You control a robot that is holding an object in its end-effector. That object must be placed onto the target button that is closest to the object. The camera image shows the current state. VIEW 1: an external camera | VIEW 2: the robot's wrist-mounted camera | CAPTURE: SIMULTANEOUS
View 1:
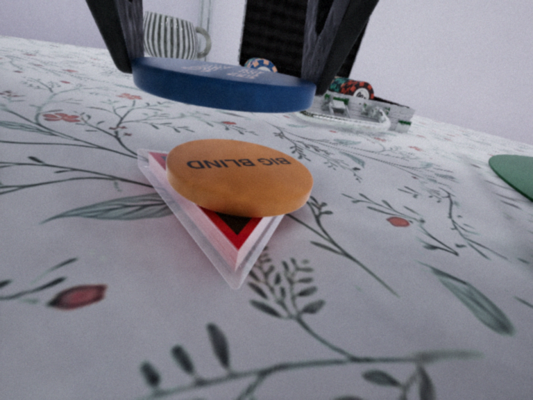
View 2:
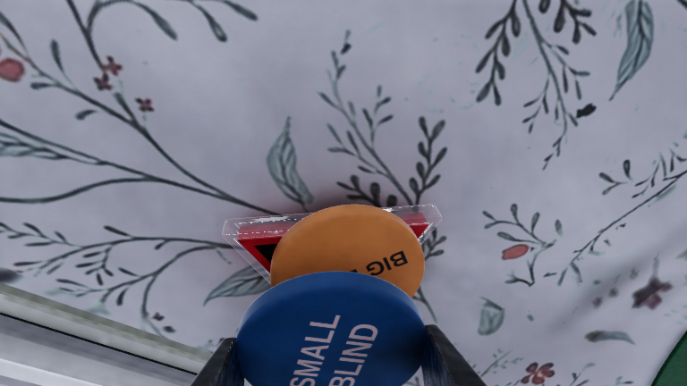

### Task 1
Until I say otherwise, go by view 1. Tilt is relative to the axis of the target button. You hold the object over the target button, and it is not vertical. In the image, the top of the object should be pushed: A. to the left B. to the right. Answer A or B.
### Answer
B
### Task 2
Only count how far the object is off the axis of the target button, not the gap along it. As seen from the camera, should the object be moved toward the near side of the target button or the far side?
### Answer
far
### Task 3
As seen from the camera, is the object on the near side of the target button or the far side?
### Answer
near
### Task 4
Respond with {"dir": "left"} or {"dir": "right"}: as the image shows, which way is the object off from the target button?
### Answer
{"dir": "left"}
